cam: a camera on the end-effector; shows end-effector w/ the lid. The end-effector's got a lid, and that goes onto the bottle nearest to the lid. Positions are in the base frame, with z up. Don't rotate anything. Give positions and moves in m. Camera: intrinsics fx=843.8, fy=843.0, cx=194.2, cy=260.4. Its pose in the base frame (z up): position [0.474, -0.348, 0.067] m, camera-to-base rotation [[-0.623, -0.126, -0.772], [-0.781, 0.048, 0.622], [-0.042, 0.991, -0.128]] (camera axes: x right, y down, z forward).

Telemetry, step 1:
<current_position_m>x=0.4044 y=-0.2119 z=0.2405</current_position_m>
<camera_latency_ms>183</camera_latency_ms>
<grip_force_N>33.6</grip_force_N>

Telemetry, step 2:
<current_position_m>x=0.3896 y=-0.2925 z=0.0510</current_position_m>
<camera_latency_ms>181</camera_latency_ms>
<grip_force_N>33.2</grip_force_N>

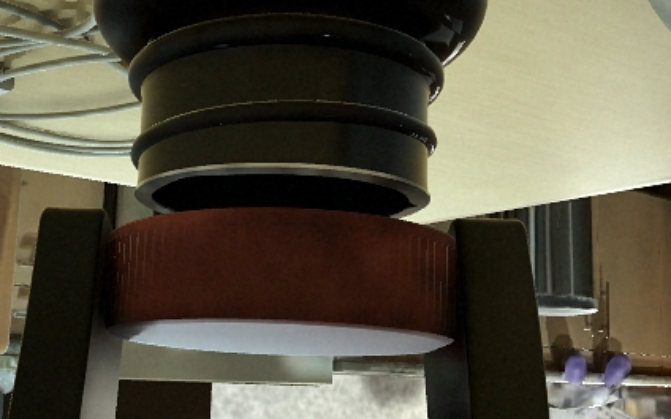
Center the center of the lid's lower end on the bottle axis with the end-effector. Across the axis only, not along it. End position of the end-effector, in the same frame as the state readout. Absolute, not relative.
x=0.3893 y=-0.2920 z=0.0510
